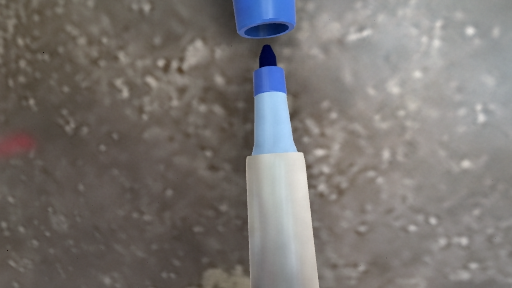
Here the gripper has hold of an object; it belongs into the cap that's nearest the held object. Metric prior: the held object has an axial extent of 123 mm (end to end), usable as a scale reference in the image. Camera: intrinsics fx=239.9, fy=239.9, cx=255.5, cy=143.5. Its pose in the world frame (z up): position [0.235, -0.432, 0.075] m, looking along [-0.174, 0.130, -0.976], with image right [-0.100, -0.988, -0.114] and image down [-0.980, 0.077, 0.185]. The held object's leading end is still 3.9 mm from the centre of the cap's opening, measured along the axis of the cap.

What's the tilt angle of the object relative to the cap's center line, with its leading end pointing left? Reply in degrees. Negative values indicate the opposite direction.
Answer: -1
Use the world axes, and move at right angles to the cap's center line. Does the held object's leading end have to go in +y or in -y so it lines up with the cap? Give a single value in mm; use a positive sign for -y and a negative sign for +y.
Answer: 0.2
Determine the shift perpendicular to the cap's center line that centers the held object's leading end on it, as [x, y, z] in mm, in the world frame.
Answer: [0.0, -0.2, -1.8]
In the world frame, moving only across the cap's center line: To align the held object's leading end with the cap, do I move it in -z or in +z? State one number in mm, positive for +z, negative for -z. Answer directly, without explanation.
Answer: -1.8
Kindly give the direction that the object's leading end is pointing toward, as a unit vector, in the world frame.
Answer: [0.96, 0.00, -0.28]
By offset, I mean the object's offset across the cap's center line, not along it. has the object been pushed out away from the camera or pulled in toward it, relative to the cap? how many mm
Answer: pulled in toward the camera, 1.8 mm
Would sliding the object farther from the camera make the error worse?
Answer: No
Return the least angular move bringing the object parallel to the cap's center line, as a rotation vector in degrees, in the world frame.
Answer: [0, -16, 0]
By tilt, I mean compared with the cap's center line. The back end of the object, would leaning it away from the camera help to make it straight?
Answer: Yes
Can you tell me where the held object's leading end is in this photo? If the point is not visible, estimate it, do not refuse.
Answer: x=266, y=45
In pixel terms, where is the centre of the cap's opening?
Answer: x=266, y=30
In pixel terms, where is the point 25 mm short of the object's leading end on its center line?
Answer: x=273, y=145
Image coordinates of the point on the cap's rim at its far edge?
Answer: x=266, y=36
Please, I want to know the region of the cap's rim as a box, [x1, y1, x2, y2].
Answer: [244, 23, 288, 37]
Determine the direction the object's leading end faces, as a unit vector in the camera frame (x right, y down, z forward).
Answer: [-0.07, -0.99, 0.11]
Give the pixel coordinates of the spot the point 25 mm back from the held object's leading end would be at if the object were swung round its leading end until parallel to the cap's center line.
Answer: x=275, y=144
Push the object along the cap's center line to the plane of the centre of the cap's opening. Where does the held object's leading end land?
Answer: x=265, y=28
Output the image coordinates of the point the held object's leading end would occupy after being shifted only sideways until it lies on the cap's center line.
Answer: x=267, y=46
